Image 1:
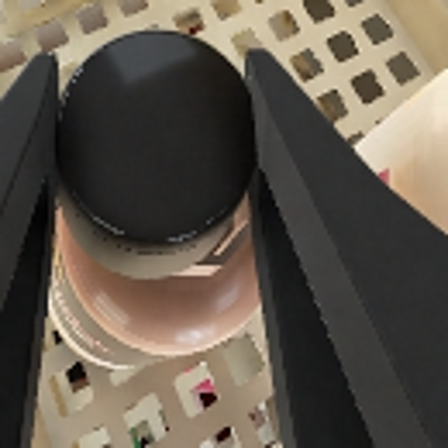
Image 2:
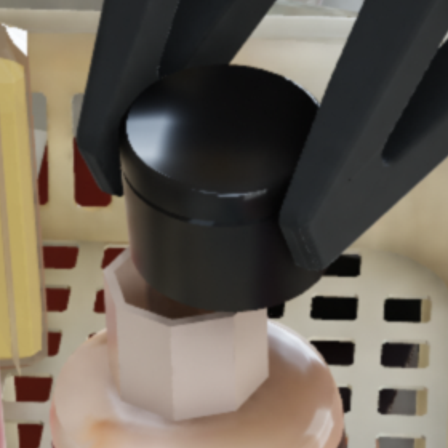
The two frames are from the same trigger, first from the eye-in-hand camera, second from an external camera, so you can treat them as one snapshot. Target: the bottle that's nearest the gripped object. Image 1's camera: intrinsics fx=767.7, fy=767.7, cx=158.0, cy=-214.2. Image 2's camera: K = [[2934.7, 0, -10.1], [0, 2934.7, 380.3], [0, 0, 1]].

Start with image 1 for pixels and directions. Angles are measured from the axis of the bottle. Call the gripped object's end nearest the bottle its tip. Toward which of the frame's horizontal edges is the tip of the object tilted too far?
Toward the bottom edge
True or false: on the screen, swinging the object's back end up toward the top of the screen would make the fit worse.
True
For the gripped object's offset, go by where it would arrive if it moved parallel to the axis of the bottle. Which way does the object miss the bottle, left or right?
left
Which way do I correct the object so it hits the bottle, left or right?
right
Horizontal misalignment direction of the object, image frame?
left
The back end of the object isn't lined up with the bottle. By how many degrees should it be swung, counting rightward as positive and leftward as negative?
+4°
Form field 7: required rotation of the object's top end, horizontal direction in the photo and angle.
Right, 4°
